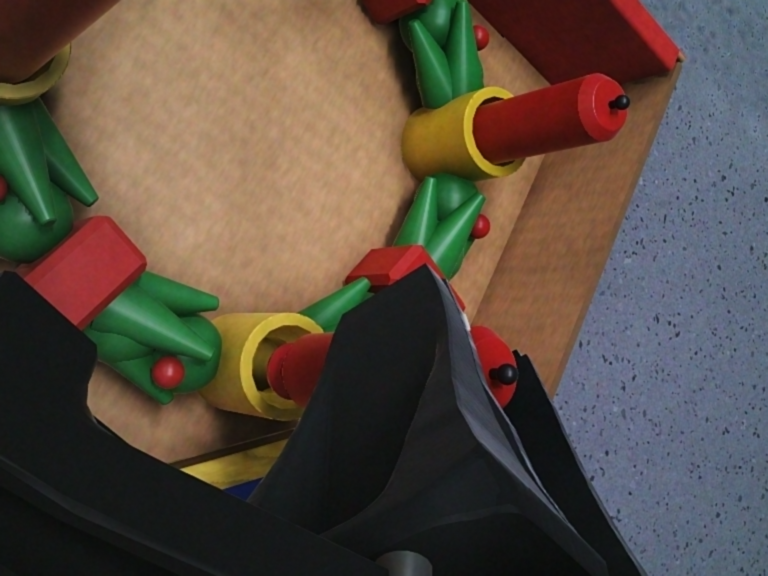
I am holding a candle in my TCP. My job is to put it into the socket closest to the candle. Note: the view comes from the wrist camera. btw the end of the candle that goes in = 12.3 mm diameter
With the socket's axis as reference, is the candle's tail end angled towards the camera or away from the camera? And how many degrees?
away, 3.4°
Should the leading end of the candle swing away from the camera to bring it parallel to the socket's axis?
yes
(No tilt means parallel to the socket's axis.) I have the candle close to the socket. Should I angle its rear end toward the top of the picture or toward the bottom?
Bottom
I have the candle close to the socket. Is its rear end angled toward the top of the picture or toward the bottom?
Top
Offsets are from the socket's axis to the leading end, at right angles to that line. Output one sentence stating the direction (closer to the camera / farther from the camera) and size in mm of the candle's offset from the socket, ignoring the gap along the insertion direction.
The candle is 3 mm closer to the camera.
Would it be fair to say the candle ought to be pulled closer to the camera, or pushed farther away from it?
pushed
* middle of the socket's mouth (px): x=289, y=366
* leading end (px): x=287, y=371
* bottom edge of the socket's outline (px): x=285, y=408
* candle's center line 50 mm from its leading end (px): x=446, y=373
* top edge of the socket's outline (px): x=293, y=325
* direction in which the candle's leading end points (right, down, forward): [-0.63, 0.06, 0.77]
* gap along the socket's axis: 4 mm
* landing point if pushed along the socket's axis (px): x=278, y=370
